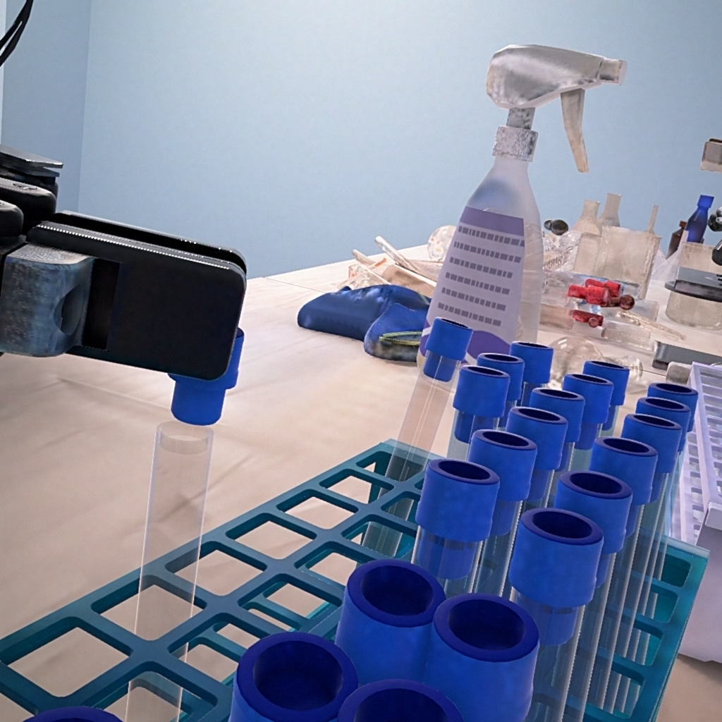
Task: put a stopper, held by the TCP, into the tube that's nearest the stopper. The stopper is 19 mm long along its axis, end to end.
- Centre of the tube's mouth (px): x=185, y=431
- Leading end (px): x=195, y=416
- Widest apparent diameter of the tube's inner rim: 49 px
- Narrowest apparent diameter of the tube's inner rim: 18 px
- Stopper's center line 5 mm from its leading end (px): x=199, y=393
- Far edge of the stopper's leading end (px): x=196, y=408
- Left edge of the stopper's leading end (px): x=169, y=413
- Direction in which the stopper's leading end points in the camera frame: [-0.22, 0.94, 0.26]
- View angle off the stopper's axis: 69°
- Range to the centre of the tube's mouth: 17.3 cm
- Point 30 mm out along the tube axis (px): x=200, y=288
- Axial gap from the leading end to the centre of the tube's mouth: 4.6 mm
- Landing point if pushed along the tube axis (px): x=192, y=438
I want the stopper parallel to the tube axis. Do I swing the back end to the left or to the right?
Left
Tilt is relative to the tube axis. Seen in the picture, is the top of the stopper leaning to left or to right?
right
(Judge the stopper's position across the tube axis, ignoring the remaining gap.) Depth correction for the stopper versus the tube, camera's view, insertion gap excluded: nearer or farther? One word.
farther
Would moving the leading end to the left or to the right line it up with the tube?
Left
